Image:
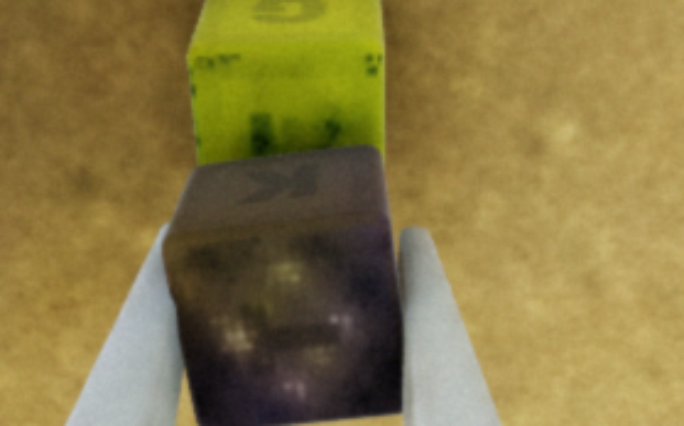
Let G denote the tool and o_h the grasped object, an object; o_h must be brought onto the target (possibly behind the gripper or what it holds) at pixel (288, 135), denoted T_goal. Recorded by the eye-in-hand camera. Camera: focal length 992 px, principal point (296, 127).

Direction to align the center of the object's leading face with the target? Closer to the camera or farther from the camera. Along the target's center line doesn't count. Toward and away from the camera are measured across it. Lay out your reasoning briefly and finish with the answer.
Leading end at (297, 238), target at (288, 135)
Gap along the axis ≈ 5.4 mm
Pushed straight on, it lands at (298, 222)
Its miss has a component of 85.3 px farther from the camera
Scale that way ≈ 4.41 px/mm
Offset = 85.3 / 4.41 = 19.3 mm
Answer: closer
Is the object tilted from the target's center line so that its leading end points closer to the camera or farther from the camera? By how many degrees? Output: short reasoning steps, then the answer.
Leading end at (297, 238)
30 mm back along its center line: (290, 313)
If it were straight, that would be at (290, 340)
The difference has a component of 25.5 px closer to the camera
At about 4.73 px/mm, that's 25.5 / 4.73 = 5.4 mm
Its back end leans asin(5.4 / 30) = 10° that way, so its leading end points farther from the camera
Answer: 10° farther
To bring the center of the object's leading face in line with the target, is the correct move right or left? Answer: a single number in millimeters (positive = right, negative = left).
-3.5
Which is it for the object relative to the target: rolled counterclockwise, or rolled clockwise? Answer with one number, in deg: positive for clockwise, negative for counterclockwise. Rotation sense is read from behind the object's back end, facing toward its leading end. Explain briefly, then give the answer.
Across its leading end, its midline runs from (206, 248) to (389, 227)
Matched to the target, that would run from (205, 239) to (390, 236)
So it's rolled about 6° counterclockwise
Answer: -6
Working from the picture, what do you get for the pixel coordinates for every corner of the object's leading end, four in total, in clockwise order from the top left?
(190, 163), (378, 139), (400, 310), (222, 329)
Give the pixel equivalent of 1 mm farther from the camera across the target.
4.6
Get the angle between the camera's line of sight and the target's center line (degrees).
29
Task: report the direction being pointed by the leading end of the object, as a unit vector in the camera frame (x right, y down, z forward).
[0.04, -0.31, 0.95]
